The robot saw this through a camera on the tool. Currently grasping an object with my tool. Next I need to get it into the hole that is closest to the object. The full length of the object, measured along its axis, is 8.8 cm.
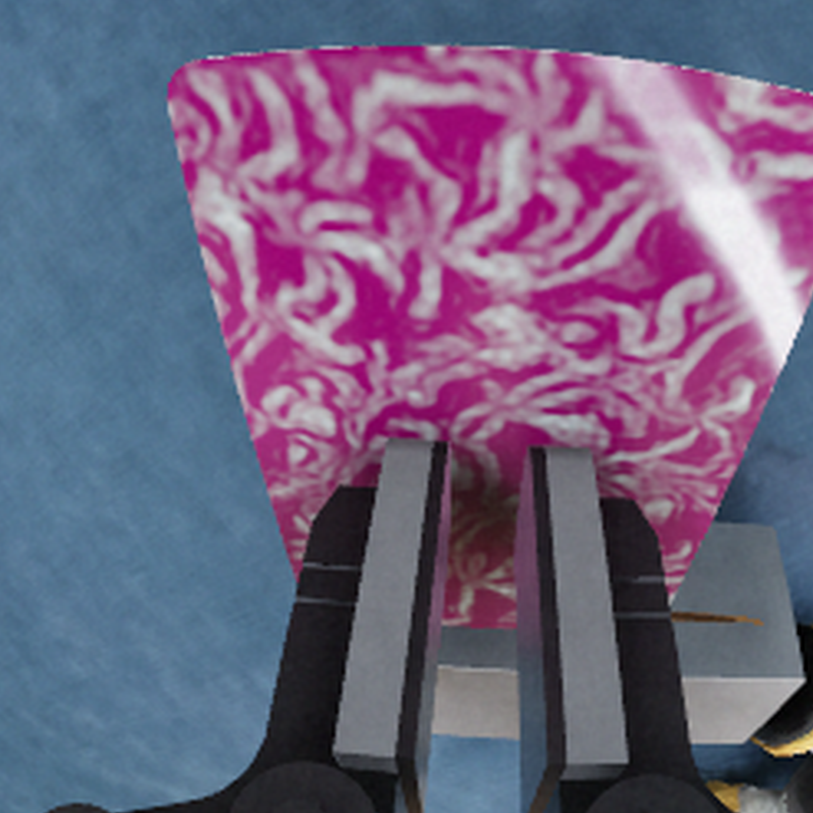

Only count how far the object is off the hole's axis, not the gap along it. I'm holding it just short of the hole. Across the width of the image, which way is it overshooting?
To the left.
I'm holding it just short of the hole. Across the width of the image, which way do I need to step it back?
To the right.
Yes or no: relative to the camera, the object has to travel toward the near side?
No
